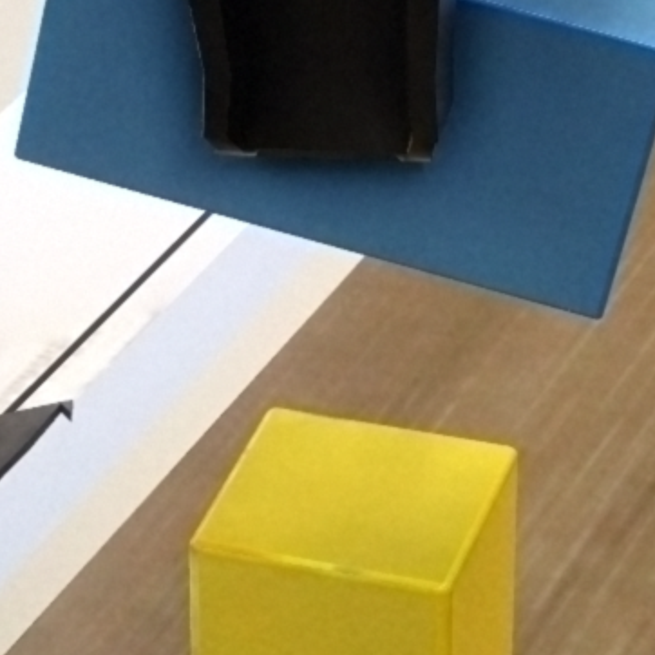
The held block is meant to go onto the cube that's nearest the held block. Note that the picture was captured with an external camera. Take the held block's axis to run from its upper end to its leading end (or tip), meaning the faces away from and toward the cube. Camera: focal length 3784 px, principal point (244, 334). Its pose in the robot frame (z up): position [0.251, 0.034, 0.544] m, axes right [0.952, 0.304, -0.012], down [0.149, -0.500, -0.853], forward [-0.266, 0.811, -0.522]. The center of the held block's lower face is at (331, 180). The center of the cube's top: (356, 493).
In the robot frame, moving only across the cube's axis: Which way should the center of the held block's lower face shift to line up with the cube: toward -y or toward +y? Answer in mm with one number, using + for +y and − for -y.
1.3
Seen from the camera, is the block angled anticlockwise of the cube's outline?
Yes
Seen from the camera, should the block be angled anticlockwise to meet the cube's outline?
No
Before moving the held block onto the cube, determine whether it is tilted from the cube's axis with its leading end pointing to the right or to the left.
Left
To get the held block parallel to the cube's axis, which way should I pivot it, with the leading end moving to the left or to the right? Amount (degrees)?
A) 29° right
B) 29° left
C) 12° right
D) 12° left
C
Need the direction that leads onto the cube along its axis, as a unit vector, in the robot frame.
[0.00, 0.00, -1.00]
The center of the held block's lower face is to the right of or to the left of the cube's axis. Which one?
Left
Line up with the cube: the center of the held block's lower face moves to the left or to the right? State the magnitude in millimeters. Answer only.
2.8 mm right
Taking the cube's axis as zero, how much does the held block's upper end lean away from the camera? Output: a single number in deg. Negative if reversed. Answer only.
3
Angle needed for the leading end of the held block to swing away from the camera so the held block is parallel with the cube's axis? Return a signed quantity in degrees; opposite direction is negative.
3
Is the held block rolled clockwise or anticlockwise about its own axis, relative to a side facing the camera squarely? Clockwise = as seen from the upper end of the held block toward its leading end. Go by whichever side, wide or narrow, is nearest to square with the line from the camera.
Clockwise
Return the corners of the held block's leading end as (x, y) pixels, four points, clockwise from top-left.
(82, 46), (633, 200), (601, 324), (11, 159)
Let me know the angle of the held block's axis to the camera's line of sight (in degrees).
64
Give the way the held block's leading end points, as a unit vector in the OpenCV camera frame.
[-0.20, 0.86, 0.48]
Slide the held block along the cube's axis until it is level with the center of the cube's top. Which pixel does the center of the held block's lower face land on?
(331, 495)
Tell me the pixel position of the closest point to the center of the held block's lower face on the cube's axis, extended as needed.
(358, 177)
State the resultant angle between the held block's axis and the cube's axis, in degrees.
13
